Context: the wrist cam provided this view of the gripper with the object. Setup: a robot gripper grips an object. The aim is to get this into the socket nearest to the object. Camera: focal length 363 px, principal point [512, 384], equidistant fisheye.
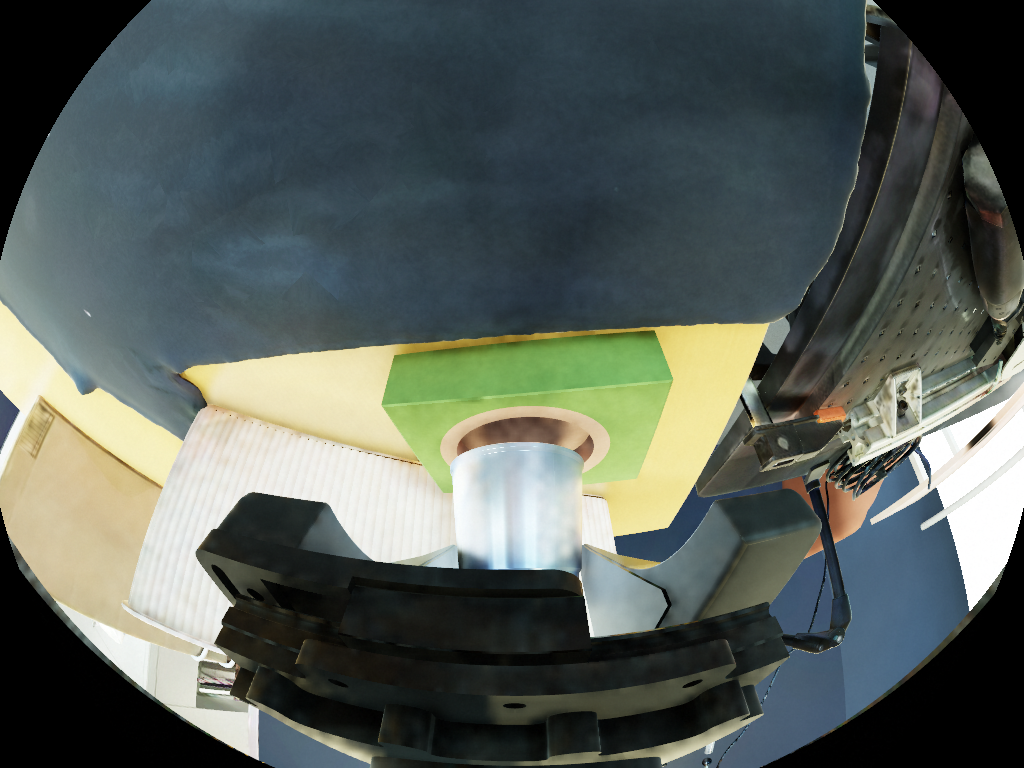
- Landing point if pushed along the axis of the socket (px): [516, 450]
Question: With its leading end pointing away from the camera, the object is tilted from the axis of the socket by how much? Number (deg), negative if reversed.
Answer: -4.8
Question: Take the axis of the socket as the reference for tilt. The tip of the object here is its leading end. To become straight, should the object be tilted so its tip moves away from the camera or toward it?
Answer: It should be tilted so its tip moves away from the camera.
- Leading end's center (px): [517, 468]
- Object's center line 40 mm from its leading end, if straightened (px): [518, 546]
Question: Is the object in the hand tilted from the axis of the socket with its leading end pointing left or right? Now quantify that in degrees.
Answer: Left, 0.6°
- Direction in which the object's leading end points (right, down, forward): [-0.03, -0.82, 0.57]
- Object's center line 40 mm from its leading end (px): [519, 547]
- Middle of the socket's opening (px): [525, 453]
